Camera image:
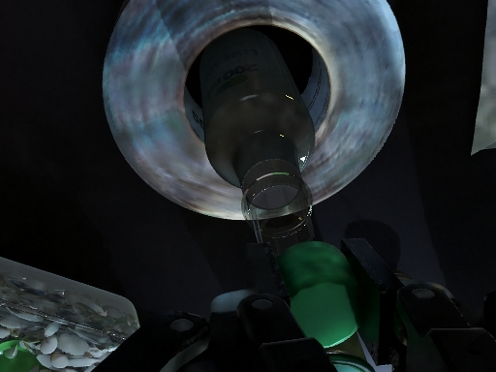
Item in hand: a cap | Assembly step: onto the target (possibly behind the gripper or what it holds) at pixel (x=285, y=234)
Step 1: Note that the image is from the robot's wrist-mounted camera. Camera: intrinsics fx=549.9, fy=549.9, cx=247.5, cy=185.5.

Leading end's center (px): [308, 275]
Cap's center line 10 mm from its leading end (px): [315, 296]
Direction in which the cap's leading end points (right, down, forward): [-0.11, -0.45, 0.89]
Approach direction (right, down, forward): [-0.10, -0.53, 0.84]
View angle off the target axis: 38 degrees
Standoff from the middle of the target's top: 0.0203 m
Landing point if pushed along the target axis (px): [296, 235]
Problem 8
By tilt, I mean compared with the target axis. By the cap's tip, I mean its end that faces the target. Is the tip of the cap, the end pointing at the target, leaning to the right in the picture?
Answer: No
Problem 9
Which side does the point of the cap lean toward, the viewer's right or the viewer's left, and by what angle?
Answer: The viewer's left, 2°
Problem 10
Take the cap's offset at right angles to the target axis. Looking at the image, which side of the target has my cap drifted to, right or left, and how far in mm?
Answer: Right, 3.6 mm
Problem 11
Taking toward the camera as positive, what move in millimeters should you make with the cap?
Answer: 1.5 mm
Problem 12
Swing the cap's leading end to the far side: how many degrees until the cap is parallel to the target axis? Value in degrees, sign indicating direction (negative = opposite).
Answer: -5
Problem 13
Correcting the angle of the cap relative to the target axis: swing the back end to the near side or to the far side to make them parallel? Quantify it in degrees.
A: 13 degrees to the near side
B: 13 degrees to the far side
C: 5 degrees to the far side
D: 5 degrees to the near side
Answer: C
